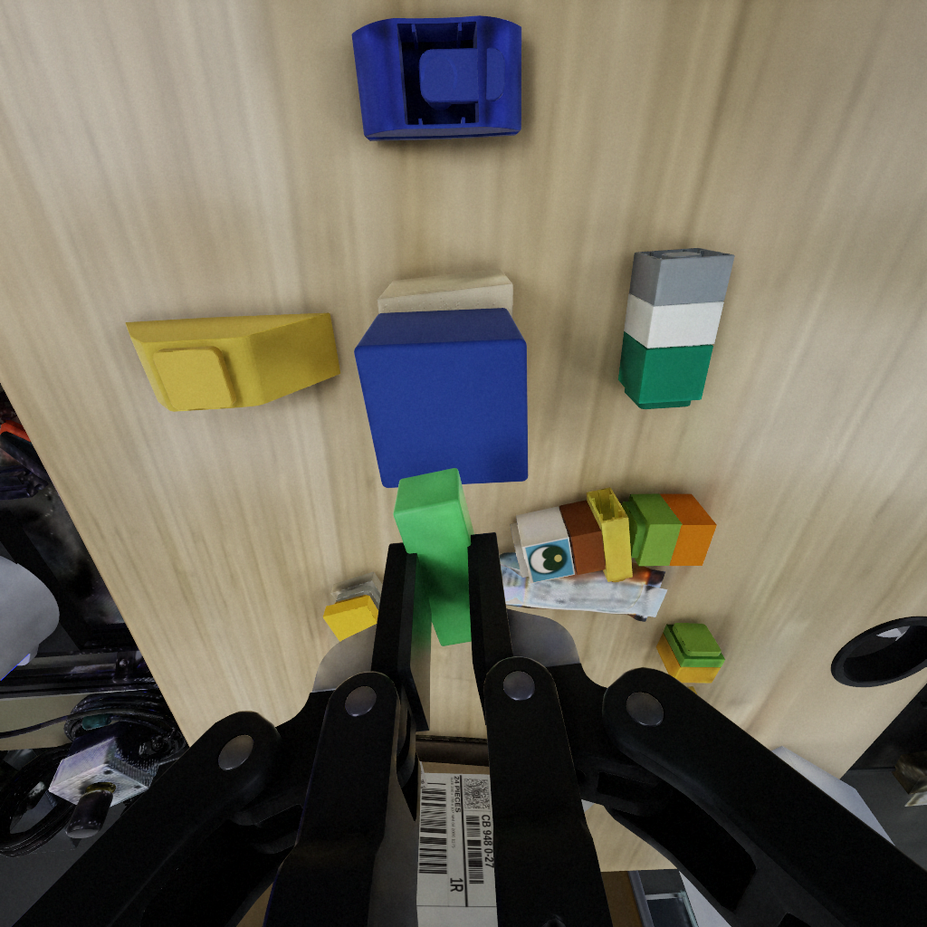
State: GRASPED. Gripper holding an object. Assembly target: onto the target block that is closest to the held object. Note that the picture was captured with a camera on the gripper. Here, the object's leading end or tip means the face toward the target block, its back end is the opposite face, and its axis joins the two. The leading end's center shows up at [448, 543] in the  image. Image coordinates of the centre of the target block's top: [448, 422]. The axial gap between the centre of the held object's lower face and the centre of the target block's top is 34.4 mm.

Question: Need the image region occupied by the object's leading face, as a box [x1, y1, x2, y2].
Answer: [397, 465, 491, 607]
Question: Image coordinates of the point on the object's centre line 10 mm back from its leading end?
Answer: [449, 568]
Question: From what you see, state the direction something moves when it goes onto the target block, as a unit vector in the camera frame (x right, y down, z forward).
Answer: [-0.04, -0.51, 0.86]
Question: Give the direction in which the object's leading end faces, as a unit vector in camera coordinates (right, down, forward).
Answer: [-0.04, -0.51, 0.86]
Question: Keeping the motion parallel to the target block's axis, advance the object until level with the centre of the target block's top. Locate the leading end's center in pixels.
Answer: [447, 478]
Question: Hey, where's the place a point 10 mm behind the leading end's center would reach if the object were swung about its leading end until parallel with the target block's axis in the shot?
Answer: [449, 568]
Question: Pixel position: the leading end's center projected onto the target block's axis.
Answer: [449, 479]
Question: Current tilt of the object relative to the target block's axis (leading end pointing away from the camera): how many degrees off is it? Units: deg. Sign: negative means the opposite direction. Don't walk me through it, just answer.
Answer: 0
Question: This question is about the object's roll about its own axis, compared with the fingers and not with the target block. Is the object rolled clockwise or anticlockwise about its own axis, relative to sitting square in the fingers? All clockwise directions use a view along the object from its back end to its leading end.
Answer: Anticlockwise
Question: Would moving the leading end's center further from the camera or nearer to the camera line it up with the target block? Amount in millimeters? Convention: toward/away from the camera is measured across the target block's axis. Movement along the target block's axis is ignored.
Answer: 21.6 mm nearer
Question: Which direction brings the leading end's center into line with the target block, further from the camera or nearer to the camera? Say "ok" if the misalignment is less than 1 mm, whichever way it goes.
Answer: Nearer
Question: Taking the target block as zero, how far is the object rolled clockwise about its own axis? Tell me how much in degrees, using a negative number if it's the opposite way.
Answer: -7
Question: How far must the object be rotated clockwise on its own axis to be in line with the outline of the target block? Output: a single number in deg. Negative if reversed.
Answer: 7
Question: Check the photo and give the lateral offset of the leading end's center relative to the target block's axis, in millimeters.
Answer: 21.6
